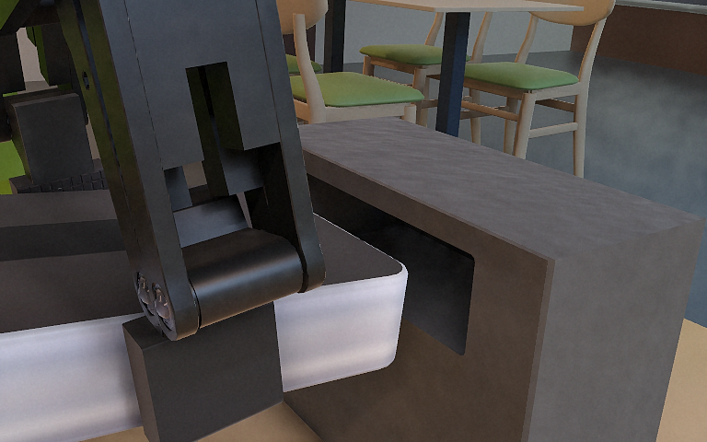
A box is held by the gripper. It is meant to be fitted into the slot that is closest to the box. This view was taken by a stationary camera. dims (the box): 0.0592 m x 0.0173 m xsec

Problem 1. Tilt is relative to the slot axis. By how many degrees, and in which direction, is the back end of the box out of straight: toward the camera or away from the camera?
3°, toward the camera

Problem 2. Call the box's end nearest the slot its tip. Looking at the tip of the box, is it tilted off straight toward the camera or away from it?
Away

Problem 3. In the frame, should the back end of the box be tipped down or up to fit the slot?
down

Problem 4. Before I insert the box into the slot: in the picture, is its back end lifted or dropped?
Lifted

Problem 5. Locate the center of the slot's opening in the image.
(369, 250)

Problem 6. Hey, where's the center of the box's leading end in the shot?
(325, 260)

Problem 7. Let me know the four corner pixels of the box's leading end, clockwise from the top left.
(266, 183), (415, 267), (401, 357), (260, 254)

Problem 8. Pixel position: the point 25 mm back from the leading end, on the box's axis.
(211, 274)

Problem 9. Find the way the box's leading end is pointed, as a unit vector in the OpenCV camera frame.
[0.82, -0.07, 0.57]

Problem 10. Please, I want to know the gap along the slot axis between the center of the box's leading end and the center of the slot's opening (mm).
11.0

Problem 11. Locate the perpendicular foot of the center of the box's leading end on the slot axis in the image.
(325, 260)

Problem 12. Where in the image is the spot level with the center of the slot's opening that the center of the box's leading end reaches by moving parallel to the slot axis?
(369, 250)

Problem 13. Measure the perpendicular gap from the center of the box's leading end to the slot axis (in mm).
0.1
